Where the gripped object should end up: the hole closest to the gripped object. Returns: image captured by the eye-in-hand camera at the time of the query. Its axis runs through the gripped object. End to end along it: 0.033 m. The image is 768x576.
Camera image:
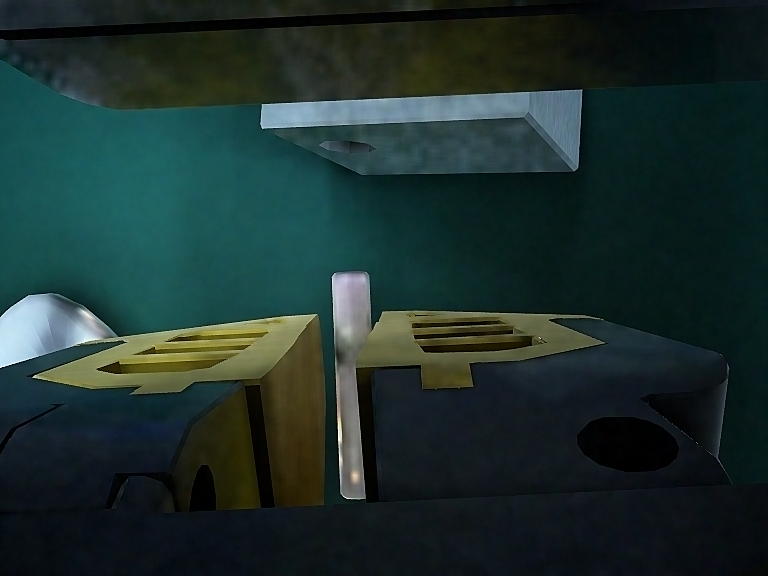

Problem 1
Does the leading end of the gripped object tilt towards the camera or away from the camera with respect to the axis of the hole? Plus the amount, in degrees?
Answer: Away, 1°

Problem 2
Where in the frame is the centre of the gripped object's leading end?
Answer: [350, 272]

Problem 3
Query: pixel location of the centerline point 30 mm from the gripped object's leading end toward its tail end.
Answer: [358, 475]

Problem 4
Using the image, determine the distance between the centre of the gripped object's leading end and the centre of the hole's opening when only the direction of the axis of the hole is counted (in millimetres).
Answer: 19 mm

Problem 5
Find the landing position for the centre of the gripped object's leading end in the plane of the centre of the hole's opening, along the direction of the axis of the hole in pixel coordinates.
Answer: [358, 145]

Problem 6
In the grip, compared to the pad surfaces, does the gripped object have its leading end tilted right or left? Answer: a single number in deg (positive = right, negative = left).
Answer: 0

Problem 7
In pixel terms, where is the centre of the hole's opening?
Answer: [347, 147]

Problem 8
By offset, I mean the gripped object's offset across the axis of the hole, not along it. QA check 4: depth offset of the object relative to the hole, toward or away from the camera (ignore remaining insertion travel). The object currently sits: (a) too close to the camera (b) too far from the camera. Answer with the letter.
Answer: a

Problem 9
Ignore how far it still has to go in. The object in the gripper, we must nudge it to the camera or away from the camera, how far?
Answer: Away from the camera, 2 mm.

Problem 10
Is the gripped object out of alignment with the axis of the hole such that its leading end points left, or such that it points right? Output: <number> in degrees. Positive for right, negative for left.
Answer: -6

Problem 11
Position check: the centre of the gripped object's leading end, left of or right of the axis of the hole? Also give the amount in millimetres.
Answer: Right, 2 mm

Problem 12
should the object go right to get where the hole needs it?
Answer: no

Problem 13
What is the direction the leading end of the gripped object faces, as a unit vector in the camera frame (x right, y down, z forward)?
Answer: [-0.04, -1.00, 0.06]
